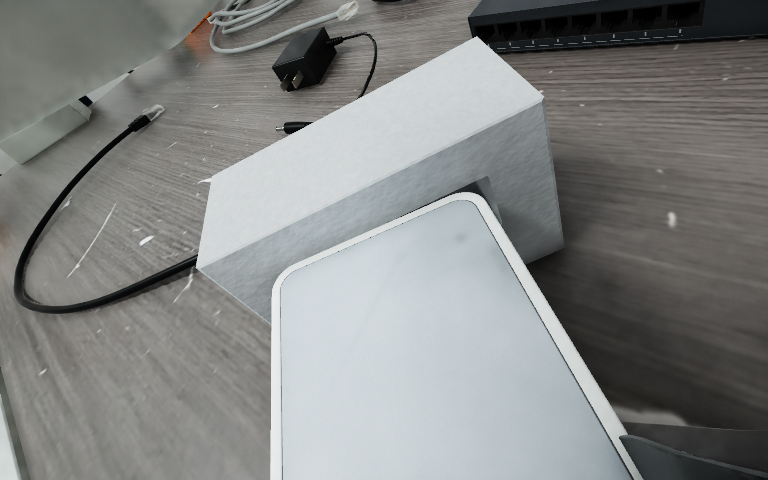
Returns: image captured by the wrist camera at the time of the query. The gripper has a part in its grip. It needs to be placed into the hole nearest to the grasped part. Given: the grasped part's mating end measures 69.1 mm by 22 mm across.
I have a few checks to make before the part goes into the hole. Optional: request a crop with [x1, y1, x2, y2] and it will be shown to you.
[190, 0, 630, 440]
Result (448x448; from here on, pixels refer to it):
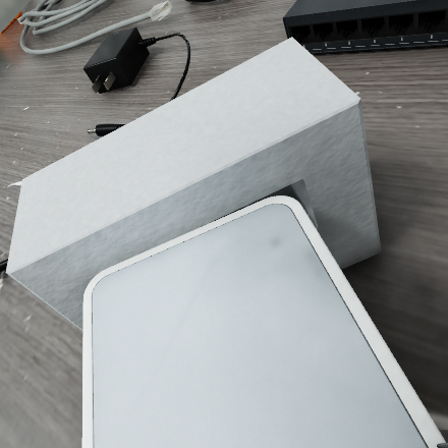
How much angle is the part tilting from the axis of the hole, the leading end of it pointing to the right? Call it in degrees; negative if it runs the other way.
0
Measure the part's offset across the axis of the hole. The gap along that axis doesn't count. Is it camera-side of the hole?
Yes.
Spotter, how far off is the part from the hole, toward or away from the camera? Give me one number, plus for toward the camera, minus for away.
+1.7 mm
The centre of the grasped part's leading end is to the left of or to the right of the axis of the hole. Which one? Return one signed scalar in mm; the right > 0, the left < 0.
-3.9
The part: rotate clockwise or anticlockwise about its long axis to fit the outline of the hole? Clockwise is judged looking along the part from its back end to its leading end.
anticlockwise
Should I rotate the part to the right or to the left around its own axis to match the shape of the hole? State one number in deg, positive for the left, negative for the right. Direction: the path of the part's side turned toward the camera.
2
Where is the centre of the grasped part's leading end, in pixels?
[196, 255]
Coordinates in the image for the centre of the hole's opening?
[208, 253]
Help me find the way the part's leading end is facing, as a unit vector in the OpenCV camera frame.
[-0.19, -0.68, 0.71]
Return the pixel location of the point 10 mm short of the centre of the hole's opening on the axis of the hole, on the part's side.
[215, 276]
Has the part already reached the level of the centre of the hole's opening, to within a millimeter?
yes
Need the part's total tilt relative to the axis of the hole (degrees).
1
